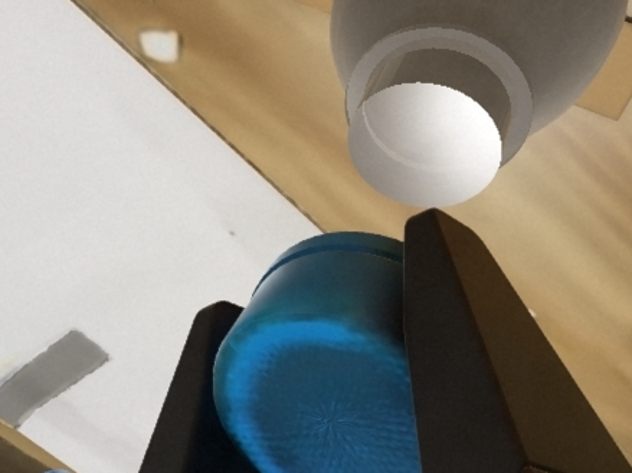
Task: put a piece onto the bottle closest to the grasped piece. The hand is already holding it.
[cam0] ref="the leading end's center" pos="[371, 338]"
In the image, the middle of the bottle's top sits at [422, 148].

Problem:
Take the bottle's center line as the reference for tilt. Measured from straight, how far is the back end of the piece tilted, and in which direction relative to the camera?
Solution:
9.1°, toward the camera
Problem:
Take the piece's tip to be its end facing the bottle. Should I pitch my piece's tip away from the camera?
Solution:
No.
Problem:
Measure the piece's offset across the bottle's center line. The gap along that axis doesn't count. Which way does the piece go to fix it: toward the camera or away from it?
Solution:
Away from the camera, 4.5 mm.
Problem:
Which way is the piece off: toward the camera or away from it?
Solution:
Toward the camera, 4.5 mm.
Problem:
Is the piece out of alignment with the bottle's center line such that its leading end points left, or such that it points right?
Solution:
Right
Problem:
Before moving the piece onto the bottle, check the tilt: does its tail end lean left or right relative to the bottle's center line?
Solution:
Left
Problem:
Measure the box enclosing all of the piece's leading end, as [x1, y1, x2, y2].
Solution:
[255, 230, 495, 433]
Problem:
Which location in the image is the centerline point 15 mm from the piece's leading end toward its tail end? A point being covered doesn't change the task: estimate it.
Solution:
[334, 415]
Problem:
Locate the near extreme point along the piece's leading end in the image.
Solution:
[399, 239]
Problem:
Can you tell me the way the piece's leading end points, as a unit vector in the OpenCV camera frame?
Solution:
[0.33, -0.49, 0.81]
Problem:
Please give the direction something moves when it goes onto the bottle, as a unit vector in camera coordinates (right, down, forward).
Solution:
[0.24, -0.65, 0.72]
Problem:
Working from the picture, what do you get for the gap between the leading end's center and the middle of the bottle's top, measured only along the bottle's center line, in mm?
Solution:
47.5 mm
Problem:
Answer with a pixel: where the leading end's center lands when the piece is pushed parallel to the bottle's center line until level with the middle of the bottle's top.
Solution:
[426, 127]
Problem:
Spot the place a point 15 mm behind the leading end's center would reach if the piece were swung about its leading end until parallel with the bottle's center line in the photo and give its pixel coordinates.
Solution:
[346, 433]
